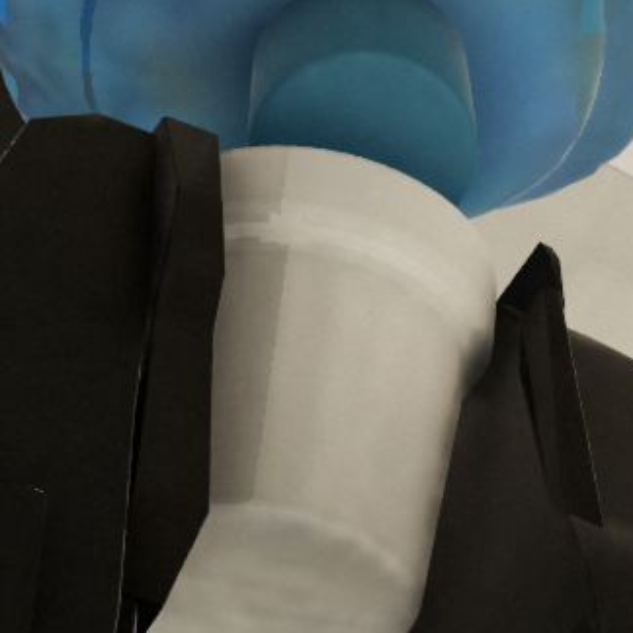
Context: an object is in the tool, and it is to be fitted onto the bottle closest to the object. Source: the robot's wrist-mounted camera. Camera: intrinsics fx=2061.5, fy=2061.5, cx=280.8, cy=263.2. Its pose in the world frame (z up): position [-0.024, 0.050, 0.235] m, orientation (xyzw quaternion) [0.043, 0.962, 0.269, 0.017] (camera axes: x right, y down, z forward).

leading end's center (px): (303, 270)
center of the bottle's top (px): (362, 157)
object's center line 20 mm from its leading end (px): (264, 537)
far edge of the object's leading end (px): (316, 383)
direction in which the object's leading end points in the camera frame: [0.12, -0.78, 0.62]
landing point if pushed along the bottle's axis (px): (303, 211)
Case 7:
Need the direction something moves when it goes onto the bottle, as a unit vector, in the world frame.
[0.00, 0.00, -1.00]
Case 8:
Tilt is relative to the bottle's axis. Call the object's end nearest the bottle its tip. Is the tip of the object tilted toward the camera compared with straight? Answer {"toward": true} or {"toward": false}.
{"toward": true}
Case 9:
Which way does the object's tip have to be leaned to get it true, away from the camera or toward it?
Away
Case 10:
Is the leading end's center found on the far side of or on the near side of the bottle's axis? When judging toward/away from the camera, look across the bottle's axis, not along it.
far side
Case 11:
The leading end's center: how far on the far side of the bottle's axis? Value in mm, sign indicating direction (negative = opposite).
4
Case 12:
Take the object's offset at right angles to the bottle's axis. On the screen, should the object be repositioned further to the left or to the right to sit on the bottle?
It should be repositioned further to the right.
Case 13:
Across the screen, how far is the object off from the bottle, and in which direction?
4 mm to the left
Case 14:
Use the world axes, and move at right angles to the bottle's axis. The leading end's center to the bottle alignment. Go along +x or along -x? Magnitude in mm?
-x, 4 mm
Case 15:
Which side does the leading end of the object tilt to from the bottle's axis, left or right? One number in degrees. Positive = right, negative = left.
7
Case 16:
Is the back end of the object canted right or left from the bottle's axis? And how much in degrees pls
left, 7°
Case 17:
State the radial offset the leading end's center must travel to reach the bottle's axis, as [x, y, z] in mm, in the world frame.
[-4.2, -3.8, 0.0]
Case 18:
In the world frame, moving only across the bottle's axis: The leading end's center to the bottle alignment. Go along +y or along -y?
-y
